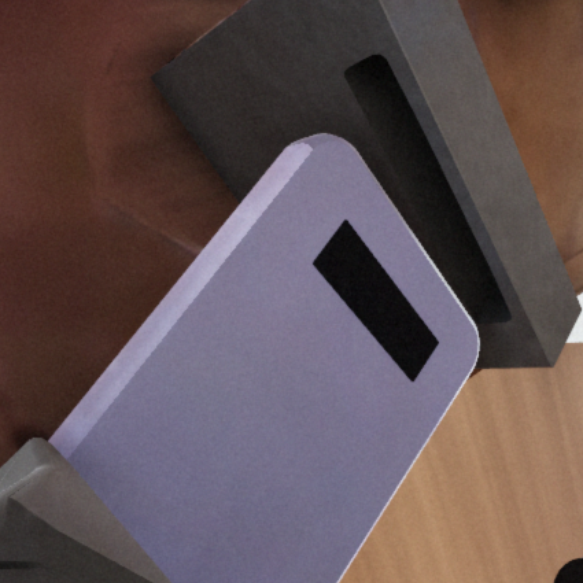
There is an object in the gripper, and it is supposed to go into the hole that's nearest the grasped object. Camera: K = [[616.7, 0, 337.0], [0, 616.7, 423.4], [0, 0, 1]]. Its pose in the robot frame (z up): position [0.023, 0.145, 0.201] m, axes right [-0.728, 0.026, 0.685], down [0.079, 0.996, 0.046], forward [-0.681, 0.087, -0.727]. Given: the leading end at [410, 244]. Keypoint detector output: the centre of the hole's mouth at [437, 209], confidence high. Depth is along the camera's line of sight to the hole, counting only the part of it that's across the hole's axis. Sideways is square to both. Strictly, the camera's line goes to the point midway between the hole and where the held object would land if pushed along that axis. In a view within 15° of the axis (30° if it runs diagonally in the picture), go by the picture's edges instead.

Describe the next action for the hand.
Tilt the object's tail end 11.8° towards the camera, pivoting on its leading end. Shift the object 1.7 mm towards the camera. Then push it straight in.
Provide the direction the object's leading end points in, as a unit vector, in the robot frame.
[-0.62, -0.77, 0.17]
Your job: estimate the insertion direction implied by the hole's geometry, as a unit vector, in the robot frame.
[-0.72, -0.70, 0.00]
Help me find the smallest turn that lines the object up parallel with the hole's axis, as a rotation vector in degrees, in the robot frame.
[7, -7, -7]
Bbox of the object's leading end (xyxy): [319, 130, 484, 332]
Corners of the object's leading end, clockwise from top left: [319, 138], [347, 130], [484, 332], [456, 329]
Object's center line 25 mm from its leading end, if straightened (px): [363, 309]
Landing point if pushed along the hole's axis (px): [433, 212]
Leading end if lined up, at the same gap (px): [414, 242]
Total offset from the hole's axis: 1.8 mm
